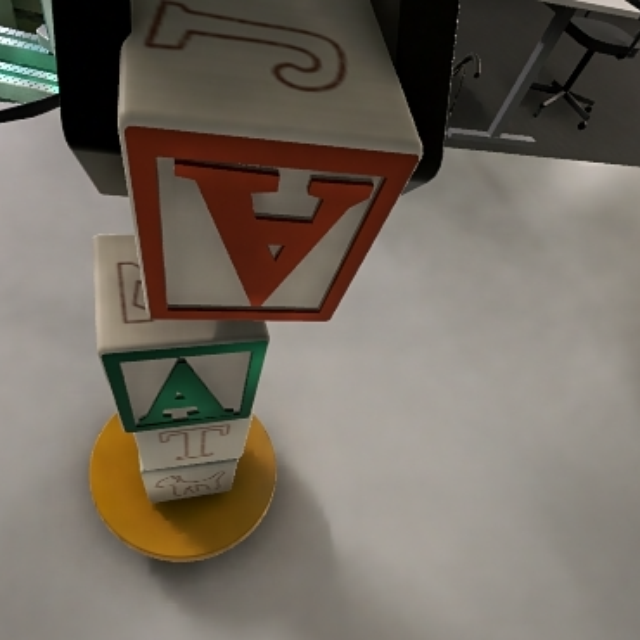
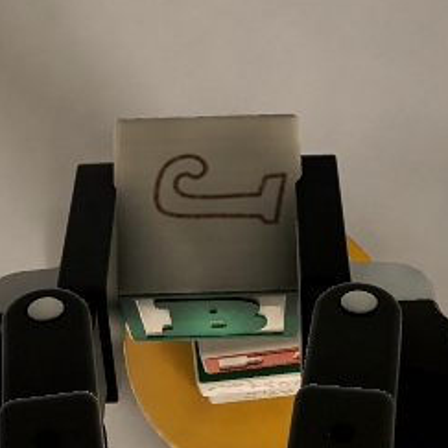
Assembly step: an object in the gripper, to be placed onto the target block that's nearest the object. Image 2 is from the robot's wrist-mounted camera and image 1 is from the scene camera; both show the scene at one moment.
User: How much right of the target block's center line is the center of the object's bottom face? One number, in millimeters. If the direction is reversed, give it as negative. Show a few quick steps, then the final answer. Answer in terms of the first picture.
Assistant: Lower end at [236, 250], target block at [177, 282]
Gap along the axis ≈ 8.0 mm
Pushed straight on, it lands at [232, 285]
Its miss has a component of 54.7 px right
Scale that way ≈ 5.29 px/mm
Offset = 54.7 / 5.29 = 10.3 mm
Answer: +10.3
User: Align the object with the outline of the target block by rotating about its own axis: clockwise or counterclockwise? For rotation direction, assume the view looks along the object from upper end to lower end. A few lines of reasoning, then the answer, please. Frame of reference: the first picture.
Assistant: Across its lower end, its midline runs from [147, 246] to [317, 254]
Matched to the target block, that would run from [147, 253] to [316, 248]
So it's rolled about 6° clockwise
Answer: Counterclockwise
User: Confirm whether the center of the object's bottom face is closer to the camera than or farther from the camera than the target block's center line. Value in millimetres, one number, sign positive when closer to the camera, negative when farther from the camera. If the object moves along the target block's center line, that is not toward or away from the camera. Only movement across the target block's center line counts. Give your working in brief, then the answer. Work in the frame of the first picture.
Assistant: Lower end at [236, 250], target block at [177, 282]
Gap along the axis ≈ 8.0 mm
Pushed straight on, it lands at [232, 285]
Its miss has a component of 1.0 px farther from the camera
Scale that way ≈ 3.71 px/mm
Offset = 1.0 / 3.71 = 0.3 mm
Answer: -0.3
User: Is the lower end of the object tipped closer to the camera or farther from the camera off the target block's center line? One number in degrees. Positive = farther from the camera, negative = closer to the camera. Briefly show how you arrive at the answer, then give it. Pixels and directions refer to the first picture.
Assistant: If it were straight, the object would be seen about 52° from end-on
It's seen about 44° from end-on
Its upper end leans 52 - 44 = 8° closer to the camera, so its lower end points farther from the camera
Answer: +8
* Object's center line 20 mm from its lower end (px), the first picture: [253, 136]
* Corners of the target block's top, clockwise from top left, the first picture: [90, 231], [240, 228], [273, 339], [95, 353]
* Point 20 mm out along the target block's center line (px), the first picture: [173, 176]
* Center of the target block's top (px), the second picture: [270, 269]
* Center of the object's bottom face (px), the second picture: [214, 260]
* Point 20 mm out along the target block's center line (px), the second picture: [272, 249]
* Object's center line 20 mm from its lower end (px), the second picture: [210, 222]
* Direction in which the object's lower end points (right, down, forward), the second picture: [0.02, 0.33, 0.94]
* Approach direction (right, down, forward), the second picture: [0.01, 0.20, 0.98]
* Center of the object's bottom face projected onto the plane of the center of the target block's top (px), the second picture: [215, 268]
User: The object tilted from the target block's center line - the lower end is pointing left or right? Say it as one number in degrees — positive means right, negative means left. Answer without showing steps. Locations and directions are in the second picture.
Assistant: +1
